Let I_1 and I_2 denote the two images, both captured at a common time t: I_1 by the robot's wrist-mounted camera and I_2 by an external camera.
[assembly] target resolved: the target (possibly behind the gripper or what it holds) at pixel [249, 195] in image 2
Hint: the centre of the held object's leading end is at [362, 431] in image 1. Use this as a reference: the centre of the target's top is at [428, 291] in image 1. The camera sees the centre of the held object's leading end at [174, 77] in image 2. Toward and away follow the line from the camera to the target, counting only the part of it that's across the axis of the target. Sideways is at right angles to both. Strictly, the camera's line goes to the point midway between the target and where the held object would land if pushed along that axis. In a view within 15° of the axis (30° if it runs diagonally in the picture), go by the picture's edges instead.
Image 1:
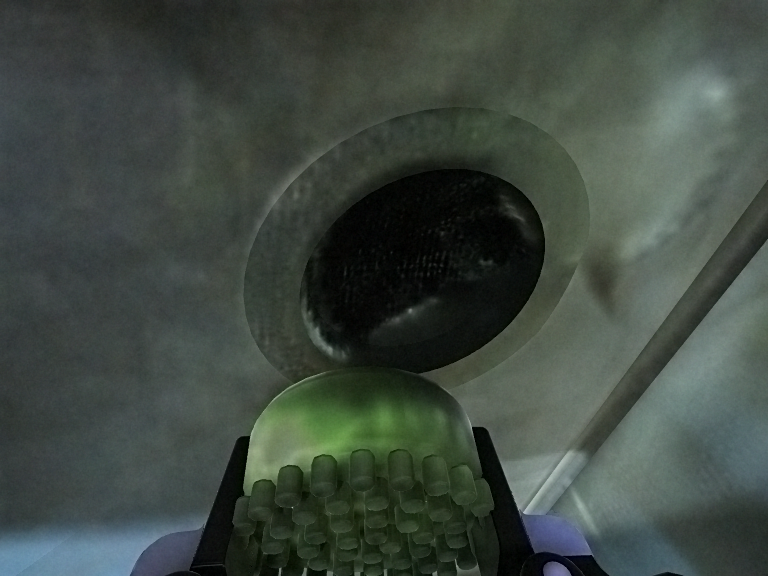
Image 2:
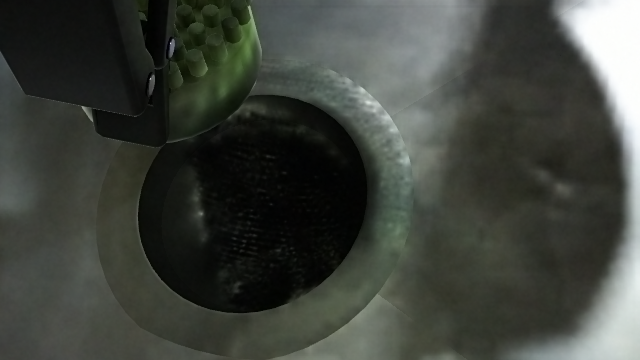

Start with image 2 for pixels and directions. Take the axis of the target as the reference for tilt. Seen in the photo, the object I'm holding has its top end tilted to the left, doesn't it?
No

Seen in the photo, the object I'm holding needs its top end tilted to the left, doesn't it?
Yes

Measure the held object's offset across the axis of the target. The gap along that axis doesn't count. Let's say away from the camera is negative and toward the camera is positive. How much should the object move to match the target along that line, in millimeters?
+37.6 mm

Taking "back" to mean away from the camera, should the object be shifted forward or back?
forward

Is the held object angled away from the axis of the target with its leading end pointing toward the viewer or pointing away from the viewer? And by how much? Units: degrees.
Toward, 7°
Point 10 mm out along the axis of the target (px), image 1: [439, 311]
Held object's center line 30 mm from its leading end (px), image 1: [366, 541]
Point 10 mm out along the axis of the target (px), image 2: [241, 184]
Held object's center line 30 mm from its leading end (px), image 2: [145, 9]
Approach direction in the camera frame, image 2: [0.17, 0.41, 0.90]
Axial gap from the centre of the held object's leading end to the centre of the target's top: 30.7 mm
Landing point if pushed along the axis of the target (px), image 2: [203, 121]
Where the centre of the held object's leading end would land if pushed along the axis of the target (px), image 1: [343, 355]
